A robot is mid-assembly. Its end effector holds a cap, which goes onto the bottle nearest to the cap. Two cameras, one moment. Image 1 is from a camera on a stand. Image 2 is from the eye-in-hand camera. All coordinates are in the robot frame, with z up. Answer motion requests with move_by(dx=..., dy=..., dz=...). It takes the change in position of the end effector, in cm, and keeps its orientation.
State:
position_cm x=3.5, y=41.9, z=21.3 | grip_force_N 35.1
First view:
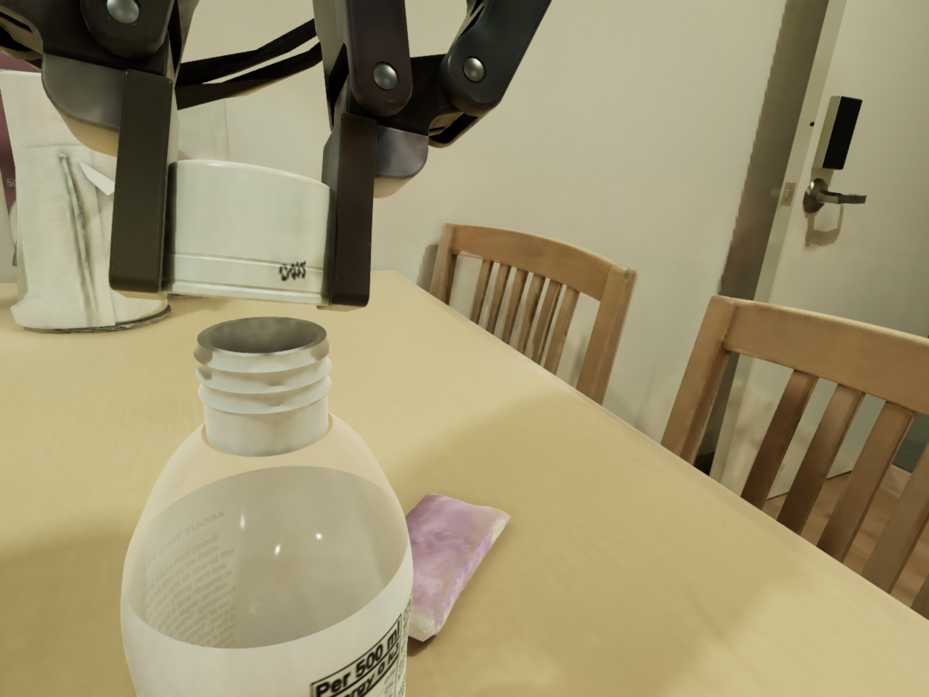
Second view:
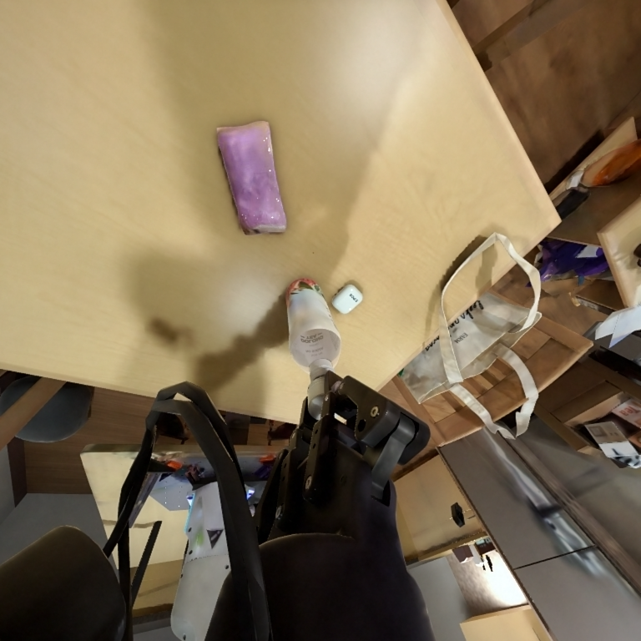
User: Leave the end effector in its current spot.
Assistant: move_by(dx=0.0, dy=0.0, dz=0.0)
